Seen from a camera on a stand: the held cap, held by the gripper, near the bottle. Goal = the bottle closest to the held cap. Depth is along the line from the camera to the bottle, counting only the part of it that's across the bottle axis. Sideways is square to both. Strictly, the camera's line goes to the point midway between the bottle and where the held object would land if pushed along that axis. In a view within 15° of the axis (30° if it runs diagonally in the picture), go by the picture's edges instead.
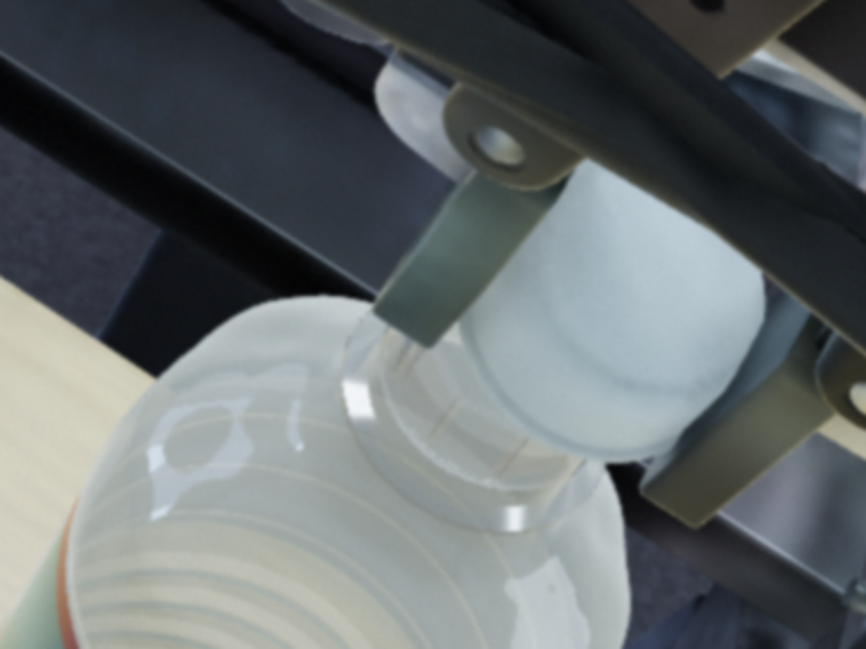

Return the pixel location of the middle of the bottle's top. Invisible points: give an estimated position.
(519, 349)
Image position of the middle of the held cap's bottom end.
(595, 324)
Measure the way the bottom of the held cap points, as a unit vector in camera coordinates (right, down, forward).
[-0.37, 0.31, 0.88]
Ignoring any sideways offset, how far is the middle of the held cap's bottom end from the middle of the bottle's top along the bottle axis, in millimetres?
16.9 mm
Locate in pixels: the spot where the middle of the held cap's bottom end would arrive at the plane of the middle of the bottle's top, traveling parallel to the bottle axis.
(528, 410)
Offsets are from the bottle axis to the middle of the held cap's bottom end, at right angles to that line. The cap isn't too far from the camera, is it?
No, it isn't.
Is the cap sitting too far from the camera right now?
No
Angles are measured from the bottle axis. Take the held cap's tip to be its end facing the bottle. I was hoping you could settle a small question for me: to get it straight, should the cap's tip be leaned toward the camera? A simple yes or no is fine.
Yes
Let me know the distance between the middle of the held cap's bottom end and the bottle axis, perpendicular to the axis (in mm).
7.3
